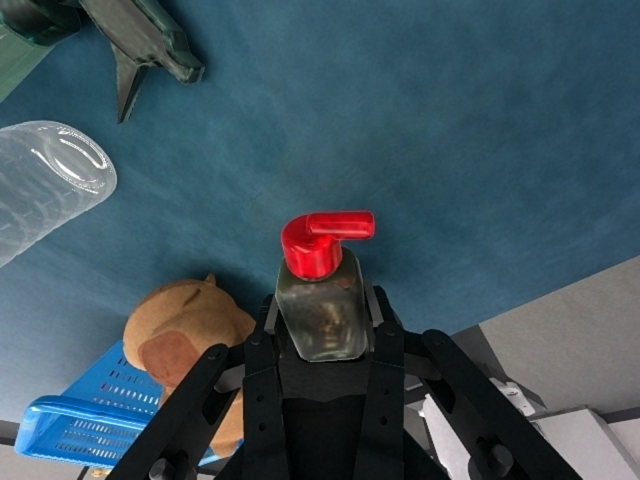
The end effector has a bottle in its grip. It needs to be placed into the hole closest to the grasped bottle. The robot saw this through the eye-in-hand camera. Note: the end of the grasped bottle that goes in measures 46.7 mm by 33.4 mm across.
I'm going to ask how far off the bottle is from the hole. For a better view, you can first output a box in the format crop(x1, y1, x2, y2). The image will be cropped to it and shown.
crop(170, 180, 470, 480)
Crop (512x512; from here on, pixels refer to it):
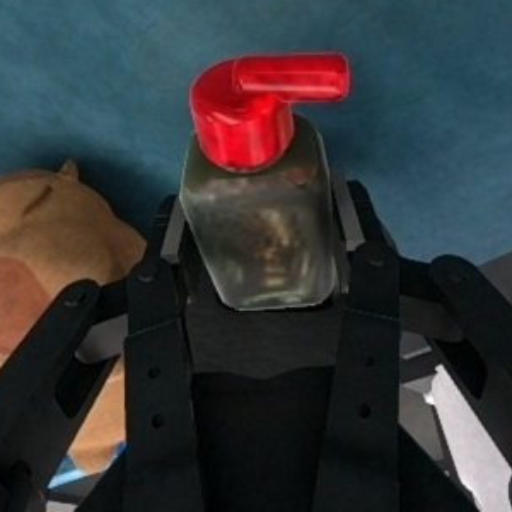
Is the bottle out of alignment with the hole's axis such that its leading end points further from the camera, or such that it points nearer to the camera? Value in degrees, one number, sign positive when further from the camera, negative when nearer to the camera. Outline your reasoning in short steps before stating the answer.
If it were straight, the bottle would be seen about 30° from end-on
It's seen about 29° from end-on
Its back end leans 30 - 29 = 1° nearer to the camera, so its leading end points further from the camera
So: 1
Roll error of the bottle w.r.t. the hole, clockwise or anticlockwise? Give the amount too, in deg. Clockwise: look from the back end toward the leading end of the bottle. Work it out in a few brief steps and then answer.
Across its leading end, its midline runs from (226, 274) to (326, 265)
Matched to the hole, that would run from (226, 272) to (326, 267)
So it's rolled about 2° anticlockwise
So: 2 deg anticlockwise
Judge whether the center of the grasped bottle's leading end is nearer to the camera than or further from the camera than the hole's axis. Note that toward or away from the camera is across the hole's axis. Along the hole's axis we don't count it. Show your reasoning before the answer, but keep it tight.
Leading end at (276, 269), hole at (275, 265)
Gap along the axis ≈ 3.4 mm
Pushed straight in, it lands at (276, 274)
Its miss has a component of 8.4 px nearer to the camera
Scale that way ≈ 2.2 px/mm
Offset = 8.4 / 2.2 = 3.8 mm
So: Nearer
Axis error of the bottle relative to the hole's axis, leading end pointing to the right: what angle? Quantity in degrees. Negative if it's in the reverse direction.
5
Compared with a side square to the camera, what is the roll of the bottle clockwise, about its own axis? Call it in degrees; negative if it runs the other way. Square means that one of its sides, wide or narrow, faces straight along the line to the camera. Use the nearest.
9
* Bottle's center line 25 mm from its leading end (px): (268, 236)
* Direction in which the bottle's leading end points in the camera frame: [0.14, 0.77, 0.63]
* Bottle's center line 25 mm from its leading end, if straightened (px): (274, 234)
